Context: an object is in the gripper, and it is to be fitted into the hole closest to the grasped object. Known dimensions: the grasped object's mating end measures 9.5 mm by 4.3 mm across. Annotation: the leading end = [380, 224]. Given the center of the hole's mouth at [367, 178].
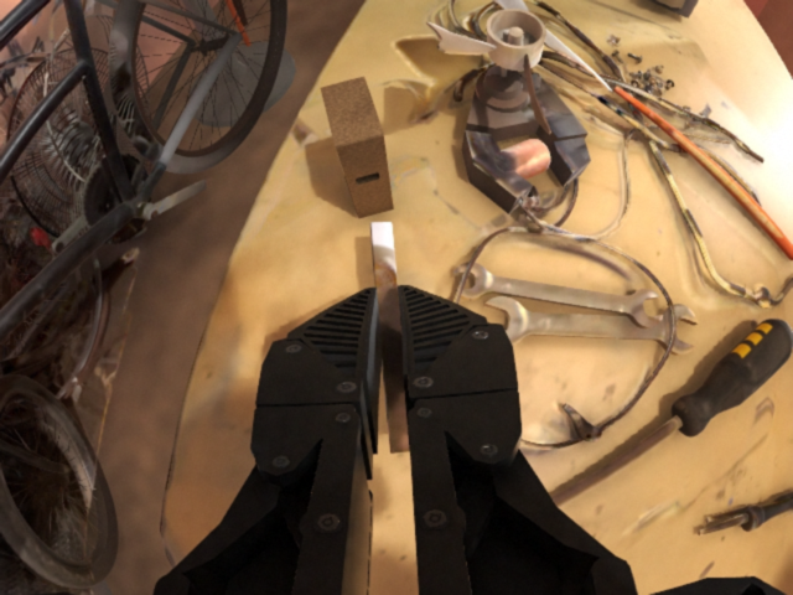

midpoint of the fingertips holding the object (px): [390, 320]
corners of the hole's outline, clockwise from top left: [355, 178], [378, 172], [380, 178], [356, 185]
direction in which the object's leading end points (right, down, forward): [-0.09, -0.97, 0.24]
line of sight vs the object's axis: 65 degrees
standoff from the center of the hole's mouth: 20.4 mm
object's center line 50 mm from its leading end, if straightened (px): [412, 333]
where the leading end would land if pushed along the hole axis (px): [369, 185]

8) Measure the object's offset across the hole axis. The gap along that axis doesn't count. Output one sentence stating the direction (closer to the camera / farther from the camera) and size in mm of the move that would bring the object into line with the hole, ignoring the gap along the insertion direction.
Move it 6.3 mm closer to the camera.

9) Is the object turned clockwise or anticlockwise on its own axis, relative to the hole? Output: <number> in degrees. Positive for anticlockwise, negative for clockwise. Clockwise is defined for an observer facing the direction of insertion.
-10

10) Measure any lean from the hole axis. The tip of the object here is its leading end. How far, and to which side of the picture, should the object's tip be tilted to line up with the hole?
10° to the left

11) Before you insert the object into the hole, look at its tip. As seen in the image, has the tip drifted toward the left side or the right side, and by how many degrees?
The right side, 10 degrees
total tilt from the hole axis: 10 degrees
